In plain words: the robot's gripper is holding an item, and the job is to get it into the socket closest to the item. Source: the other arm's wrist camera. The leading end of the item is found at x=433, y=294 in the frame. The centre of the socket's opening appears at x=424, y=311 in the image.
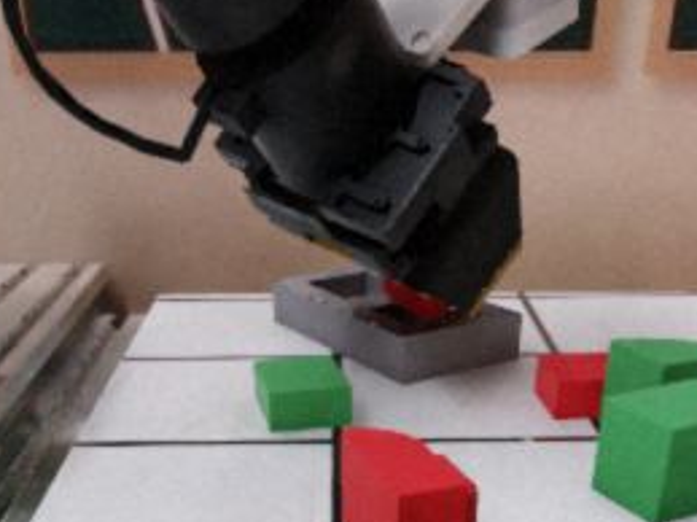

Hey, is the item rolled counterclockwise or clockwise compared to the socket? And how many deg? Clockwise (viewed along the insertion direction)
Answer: clockwise, 1 degree
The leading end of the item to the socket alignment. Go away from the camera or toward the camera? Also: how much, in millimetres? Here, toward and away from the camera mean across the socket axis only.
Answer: Can't tell exactly from this view: probably between 9.0 mm toward and 9.0 mm away. I'd look again from closer, or from another side.
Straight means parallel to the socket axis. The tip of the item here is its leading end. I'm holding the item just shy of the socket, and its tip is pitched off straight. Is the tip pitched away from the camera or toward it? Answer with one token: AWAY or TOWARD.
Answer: AWAY
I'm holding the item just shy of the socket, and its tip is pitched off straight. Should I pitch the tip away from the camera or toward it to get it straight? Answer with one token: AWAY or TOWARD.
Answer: TOWARD
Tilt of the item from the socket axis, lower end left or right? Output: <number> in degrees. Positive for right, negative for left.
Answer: 3
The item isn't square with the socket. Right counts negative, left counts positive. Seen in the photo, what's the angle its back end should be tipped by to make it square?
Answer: -3°
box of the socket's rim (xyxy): [367, 296, 483, 328]
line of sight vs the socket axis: 75 degrees
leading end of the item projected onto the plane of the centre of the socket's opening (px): x=432, y=312
